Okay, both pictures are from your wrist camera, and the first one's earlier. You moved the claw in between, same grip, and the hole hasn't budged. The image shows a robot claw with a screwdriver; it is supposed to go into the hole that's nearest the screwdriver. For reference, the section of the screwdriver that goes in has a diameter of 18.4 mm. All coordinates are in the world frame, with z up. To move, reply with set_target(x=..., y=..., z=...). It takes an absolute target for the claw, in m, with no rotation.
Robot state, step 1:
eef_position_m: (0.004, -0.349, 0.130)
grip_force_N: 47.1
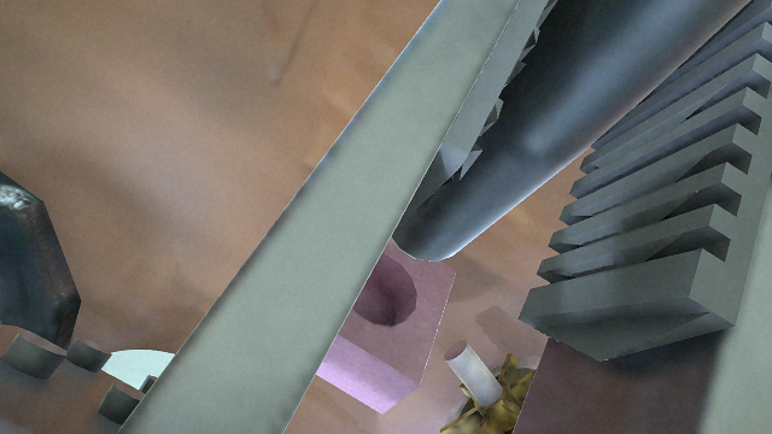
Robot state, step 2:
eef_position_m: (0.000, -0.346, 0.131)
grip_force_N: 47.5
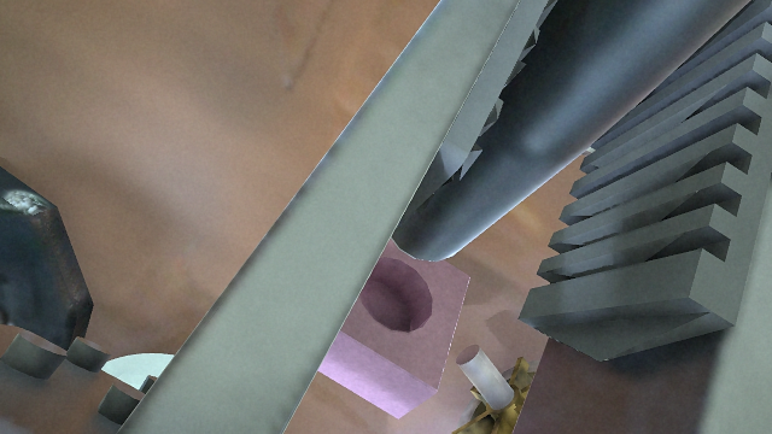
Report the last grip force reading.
47.5 N
